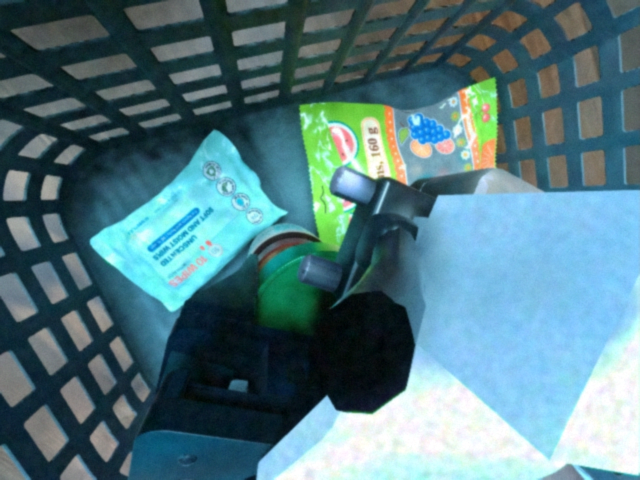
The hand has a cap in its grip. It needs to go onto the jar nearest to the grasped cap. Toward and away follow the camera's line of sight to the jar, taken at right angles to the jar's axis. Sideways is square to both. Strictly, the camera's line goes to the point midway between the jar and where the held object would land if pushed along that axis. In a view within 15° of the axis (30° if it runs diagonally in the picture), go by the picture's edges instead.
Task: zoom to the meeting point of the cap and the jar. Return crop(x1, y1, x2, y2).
crop(210, 220, 400, 410)
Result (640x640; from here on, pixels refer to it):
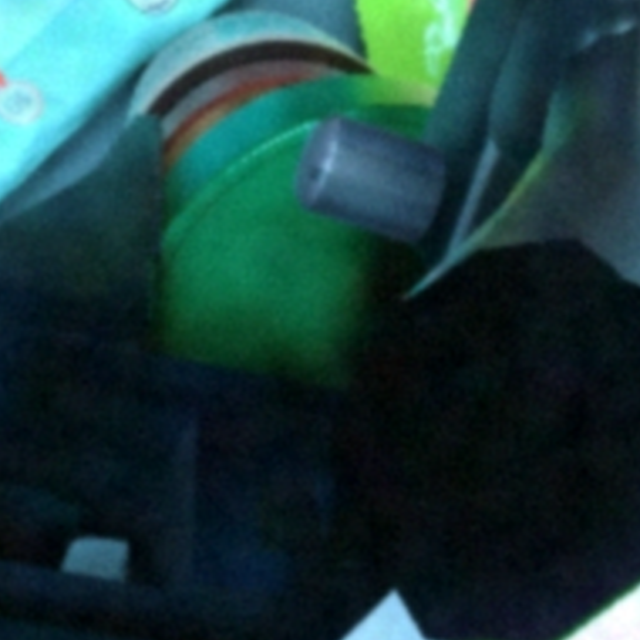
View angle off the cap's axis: 26°
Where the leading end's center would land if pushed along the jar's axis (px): [313, 216]
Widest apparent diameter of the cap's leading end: 447 px
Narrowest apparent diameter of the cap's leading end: 404 px
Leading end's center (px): [351, 292]
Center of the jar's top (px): [293, 229]

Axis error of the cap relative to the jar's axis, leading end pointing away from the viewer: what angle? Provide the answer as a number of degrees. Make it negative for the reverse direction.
1

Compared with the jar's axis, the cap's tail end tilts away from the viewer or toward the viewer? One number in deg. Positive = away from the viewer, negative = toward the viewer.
-1

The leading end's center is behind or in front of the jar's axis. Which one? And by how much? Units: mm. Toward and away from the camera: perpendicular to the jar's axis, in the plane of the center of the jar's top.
In front, 0.6 mm

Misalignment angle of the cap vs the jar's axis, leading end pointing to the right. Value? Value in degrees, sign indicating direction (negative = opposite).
0
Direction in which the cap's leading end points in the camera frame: [-0.23, -0.16, 0.96]
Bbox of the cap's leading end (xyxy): [122, 74, 556, 494]
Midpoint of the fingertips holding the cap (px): [332, 200]
